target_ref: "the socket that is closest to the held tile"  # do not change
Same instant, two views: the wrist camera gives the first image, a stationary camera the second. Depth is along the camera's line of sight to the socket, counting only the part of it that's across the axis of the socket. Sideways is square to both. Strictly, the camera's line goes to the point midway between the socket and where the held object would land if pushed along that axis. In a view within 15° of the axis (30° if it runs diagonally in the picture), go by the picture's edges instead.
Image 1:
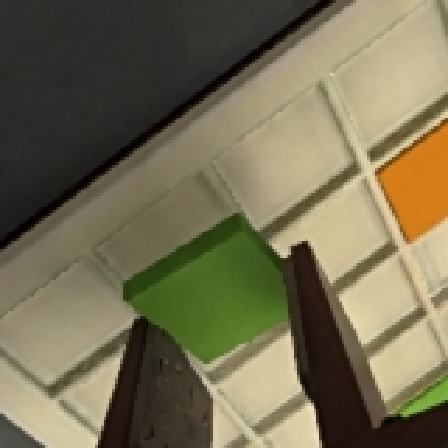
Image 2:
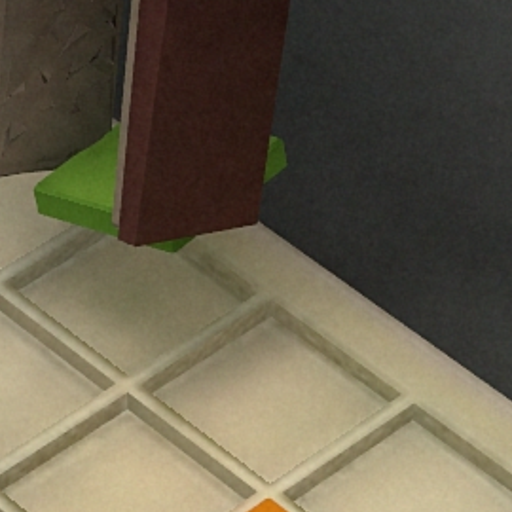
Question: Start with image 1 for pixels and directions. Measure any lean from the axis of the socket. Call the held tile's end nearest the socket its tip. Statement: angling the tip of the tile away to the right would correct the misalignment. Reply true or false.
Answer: false
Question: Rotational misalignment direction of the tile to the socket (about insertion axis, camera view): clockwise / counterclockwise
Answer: counterclockwise
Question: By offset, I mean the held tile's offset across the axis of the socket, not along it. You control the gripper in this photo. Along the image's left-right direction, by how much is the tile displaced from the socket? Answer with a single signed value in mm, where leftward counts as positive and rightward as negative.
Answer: -3 mm
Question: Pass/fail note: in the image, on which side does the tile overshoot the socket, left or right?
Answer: Right
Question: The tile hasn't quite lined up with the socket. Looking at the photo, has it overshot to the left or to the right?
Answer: It has overshot to the right.
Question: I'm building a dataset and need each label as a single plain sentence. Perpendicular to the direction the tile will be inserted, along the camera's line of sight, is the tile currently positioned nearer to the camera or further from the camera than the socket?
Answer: It is positioned nearer to the camera.
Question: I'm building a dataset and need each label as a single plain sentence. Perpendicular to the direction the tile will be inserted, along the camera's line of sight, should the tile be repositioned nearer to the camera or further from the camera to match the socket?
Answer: It should be repositioned further from the camera.
